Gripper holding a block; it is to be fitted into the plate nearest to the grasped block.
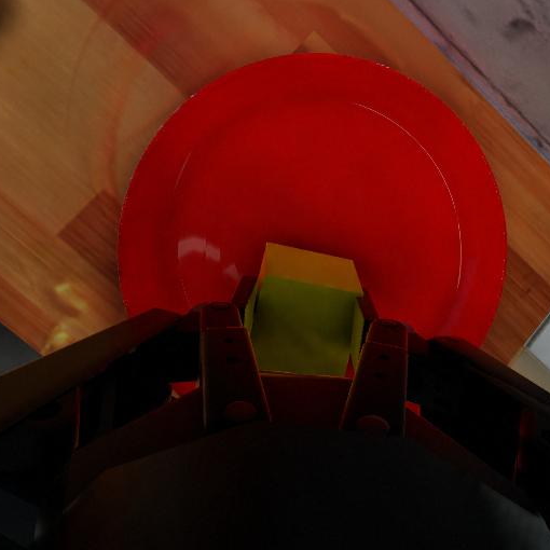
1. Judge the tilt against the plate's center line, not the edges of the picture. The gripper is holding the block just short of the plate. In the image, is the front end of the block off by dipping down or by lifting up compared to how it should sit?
up
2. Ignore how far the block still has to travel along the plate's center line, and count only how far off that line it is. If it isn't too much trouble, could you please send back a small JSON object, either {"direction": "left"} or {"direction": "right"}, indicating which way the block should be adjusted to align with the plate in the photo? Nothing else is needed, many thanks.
{"direction": "right"}
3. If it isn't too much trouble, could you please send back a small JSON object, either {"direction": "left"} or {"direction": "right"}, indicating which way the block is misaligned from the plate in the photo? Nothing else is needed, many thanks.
{"direction": "left"}
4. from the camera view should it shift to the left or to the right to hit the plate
to the right
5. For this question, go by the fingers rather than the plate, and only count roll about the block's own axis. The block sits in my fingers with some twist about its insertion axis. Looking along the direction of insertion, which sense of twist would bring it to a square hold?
Counterclockwise
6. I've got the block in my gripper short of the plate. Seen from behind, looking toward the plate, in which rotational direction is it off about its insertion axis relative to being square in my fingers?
Clockwise
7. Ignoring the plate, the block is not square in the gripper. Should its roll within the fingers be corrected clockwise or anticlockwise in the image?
Anticlockwise
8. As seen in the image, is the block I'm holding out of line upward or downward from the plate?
downward
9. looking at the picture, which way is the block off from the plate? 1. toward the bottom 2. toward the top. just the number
1
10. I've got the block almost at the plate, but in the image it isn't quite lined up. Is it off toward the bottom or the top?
bottom
